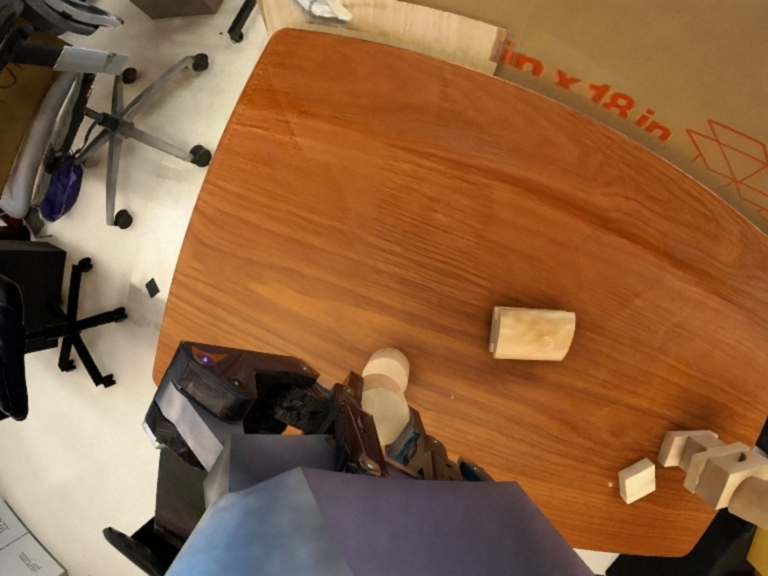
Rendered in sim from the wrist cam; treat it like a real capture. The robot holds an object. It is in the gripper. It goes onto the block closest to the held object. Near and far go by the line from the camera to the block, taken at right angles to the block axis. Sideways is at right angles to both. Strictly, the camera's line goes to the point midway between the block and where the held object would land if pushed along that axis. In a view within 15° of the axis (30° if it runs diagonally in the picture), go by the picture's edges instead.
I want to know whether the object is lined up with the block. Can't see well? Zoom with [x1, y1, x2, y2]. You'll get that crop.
[320, 350, 430, 460]
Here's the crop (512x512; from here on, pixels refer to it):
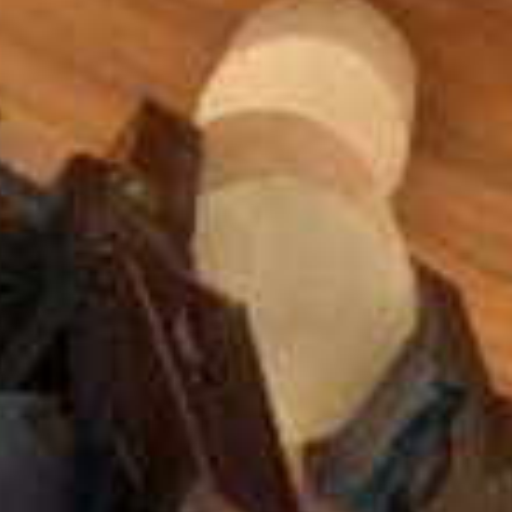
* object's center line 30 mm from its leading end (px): (268,319)
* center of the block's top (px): (300,139)
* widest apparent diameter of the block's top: 215 px
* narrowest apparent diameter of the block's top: 202 px
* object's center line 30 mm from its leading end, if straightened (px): (219,332)
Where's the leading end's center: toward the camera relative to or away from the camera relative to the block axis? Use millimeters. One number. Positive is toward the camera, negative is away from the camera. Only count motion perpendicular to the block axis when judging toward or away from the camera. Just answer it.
-0.2
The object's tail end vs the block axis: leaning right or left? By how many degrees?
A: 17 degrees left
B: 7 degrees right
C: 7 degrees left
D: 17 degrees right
B
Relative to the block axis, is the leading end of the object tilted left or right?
left
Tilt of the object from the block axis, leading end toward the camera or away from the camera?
away
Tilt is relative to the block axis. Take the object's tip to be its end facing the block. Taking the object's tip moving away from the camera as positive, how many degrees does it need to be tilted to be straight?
-6°
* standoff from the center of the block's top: 35.6 mm
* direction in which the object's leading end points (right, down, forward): [-0.04, 0.01, 1.00]
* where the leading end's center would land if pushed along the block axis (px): (297,139)
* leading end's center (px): (261,229)
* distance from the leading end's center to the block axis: 0.4 mm
